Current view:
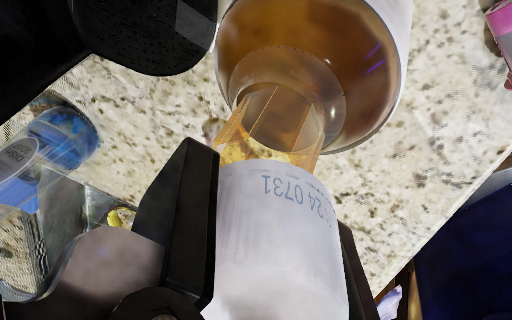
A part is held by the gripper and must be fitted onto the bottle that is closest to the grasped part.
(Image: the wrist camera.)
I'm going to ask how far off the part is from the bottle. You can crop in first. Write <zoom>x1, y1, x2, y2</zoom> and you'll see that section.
<zoom>140, 20, 440, 320</zoom>
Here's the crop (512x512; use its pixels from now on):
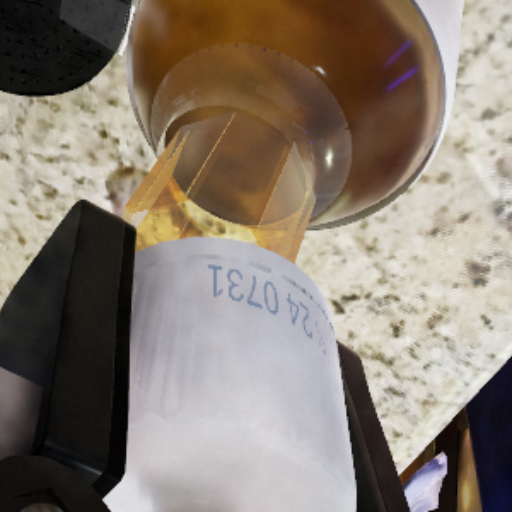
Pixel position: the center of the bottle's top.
[194, 270]
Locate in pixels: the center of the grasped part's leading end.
[208, 335]
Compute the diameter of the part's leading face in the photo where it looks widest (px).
247
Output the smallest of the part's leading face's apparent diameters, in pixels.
177
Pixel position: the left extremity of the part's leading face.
[88, 299]
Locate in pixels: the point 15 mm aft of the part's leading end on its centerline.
[200, 436]
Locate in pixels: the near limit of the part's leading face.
[252, 242]
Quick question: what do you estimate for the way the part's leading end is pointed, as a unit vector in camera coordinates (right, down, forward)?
[0.07, -0.60, 0.80]
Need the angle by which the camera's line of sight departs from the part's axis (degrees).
45
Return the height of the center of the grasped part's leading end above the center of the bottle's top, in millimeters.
11
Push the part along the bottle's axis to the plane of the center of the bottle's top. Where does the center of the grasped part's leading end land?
[232, 280]
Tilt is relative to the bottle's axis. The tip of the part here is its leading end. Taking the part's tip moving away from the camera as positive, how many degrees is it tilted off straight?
5°
